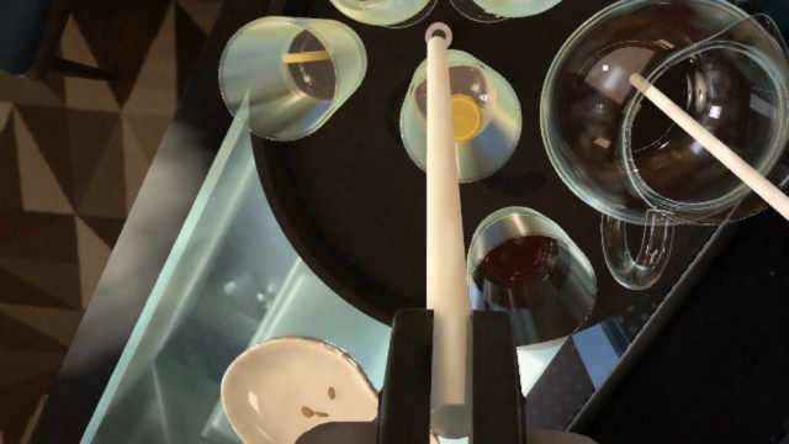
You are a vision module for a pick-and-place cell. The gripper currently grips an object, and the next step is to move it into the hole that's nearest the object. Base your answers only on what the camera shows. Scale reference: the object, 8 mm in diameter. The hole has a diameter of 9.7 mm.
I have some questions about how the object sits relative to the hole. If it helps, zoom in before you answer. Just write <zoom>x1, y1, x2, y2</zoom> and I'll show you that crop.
<zoom>370, 0, 500, 130</zoom>
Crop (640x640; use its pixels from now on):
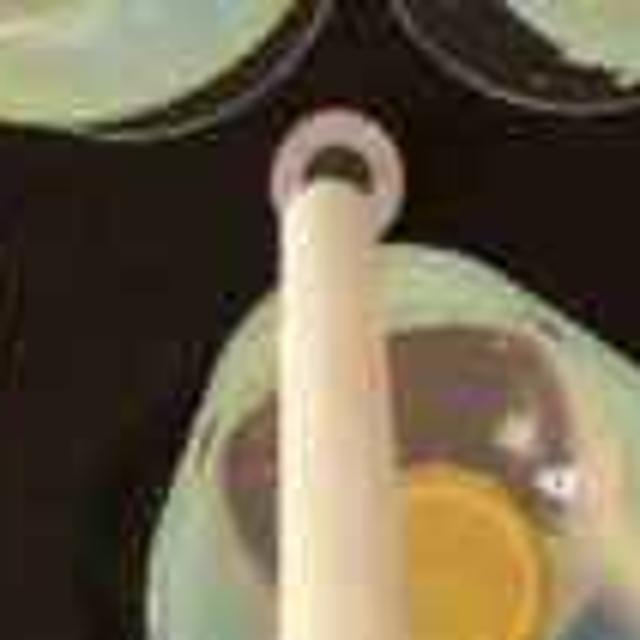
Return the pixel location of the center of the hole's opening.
[337, 182]
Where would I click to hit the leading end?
[328, 226]
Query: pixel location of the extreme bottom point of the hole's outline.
[336, 221]
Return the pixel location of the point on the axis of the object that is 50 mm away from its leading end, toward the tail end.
[337, 426]
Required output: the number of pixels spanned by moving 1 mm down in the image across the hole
8.1
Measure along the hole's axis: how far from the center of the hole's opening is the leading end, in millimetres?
Unclear from nearly end-on: roughly 138 to 182 mm. A look from the side would help.
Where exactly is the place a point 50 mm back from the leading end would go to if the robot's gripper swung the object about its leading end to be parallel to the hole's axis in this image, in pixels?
[327, 256]
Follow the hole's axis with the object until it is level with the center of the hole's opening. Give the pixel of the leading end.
[331, 178]
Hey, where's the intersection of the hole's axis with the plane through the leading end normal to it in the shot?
[337, 232]
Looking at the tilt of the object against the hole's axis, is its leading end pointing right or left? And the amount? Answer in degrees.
Left, 1°
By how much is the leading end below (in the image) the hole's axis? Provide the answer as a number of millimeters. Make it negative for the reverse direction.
-0.5
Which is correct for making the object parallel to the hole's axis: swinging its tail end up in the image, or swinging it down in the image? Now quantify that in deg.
Up, 14°
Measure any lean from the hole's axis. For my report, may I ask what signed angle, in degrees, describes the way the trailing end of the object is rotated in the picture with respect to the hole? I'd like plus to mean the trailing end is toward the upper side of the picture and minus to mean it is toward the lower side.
-14°
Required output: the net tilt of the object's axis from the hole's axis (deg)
14°
